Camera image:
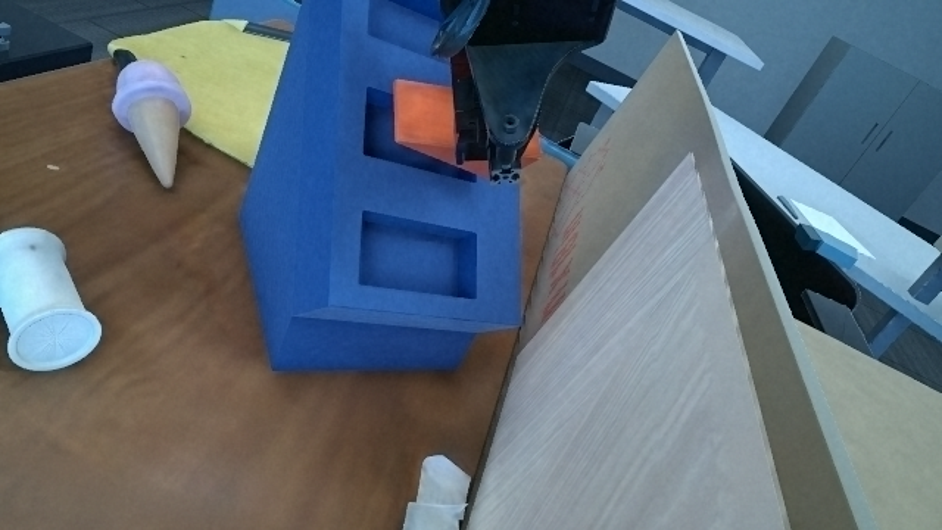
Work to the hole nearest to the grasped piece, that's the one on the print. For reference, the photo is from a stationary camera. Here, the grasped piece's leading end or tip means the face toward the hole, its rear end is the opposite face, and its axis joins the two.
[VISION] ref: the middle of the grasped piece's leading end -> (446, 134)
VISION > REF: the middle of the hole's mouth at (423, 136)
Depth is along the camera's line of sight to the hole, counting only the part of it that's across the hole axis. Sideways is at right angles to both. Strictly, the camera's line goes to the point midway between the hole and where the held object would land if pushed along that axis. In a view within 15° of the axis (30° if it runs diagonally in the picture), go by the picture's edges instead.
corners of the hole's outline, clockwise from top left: (365, 85), (476, 121), (476, 183), (363, 154)
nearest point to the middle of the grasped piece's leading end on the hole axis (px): (443, 125)
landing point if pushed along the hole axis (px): (427, 145)

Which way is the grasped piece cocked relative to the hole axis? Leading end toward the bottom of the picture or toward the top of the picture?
down
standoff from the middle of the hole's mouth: 15 mm
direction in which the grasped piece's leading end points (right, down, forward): [-0.69, 0.32, 0.65]

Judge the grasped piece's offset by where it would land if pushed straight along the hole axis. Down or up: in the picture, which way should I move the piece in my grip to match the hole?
up

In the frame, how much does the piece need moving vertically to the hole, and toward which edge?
4 mm, toward the top edge
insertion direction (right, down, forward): [-0.61, 0.17, 0.77]

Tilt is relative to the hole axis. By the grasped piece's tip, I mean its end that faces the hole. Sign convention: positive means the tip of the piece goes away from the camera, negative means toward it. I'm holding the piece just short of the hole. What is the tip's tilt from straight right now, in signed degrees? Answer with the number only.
-11
